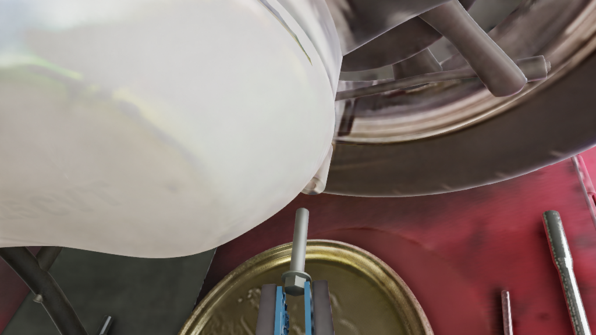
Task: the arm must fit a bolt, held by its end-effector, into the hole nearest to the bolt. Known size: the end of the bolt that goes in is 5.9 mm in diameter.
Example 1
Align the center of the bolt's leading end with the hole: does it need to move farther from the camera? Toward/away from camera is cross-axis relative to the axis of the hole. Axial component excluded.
No
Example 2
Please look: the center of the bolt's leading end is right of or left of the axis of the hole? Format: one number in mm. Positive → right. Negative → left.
-0.4
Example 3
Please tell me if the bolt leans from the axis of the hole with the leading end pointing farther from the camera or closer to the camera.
Farther
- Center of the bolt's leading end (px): [302, 211]
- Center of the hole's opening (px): [309, 185]
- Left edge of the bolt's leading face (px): [296, 210]
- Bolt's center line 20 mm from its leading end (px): [299, 248]
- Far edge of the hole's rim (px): [308, 189]
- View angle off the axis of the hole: 51.8°
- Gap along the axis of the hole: 11.8 mm
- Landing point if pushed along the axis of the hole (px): [307, 191]
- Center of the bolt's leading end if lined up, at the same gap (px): [304, 205]
